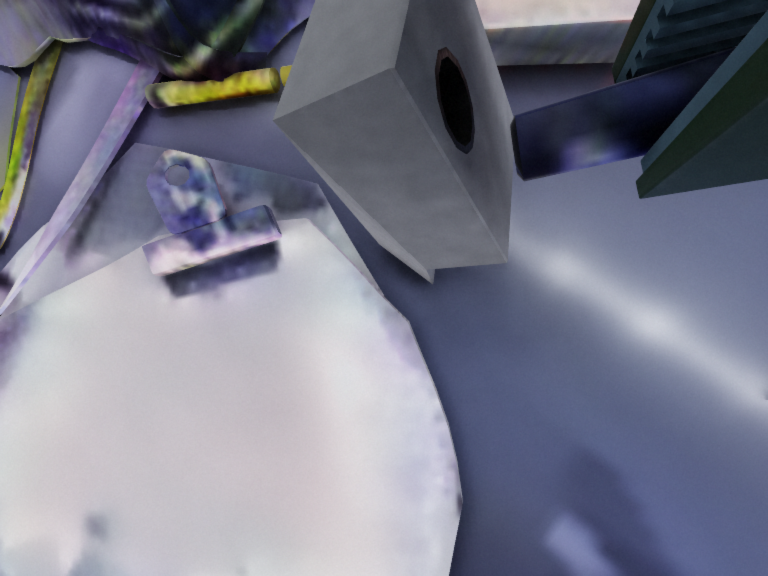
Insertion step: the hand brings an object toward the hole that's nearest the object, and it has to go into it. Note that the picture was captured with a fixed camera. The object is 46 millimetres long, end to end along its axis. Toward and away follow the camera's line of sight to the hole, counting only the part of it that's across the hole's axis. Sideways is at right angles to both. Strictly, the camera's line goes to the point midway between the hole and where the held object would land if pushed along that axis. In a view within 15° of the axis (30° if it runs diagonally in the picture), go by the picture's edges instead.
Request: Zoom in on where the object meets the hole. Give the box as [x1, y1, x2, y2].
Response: [338, 0, 768, 430]
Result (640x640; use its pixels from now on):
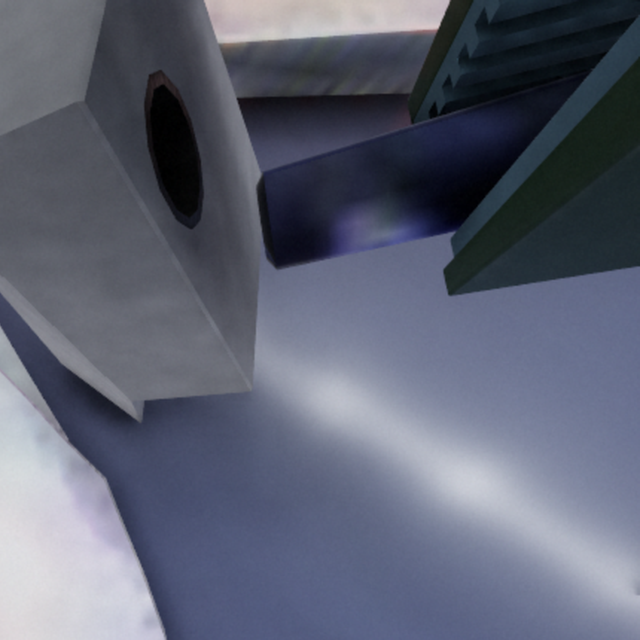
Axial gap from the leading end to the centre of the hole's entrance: 10.5 mm
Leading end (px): (261, 224)
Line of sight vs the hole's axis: 72°
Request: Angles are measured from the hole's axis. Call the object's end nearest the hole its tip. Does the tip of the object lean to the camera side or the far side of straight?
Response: It leans to the camera side, by 10°.
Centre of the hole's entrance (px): (177, 154)
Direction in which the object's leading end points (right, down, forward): [-0.91, 0.12, 0.40]
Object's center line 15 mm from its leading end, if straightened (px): (394, 191)
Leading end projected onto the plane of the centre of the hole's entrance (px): (185, 242)
